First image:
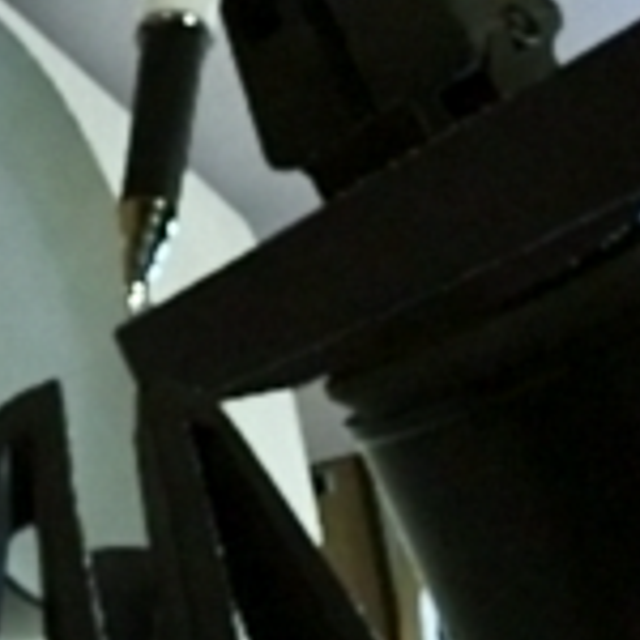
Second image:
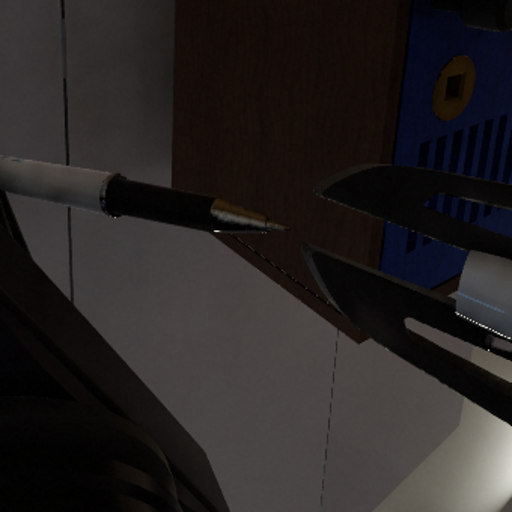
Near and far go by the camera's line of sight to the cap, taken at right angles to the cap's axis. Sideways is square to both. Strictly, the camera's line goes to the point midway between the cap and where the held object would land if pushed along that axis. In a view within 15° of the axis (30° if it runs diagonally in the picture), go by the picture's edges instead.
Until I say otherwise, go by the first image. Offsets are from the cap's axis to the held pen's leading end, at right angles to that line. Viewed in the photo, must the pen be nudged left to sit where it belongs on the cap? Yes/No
Yes
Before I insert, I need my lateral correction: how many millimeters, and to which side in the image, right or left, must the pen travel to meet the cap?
3.1 mm, left
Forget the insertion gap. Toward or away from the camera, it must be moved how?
Away from the camera
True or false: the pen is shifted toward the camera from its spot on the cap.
True
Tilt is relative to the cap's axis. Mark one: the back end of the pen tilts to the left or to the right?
right
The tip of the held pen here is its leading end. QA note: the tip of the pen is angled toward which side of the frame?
Left
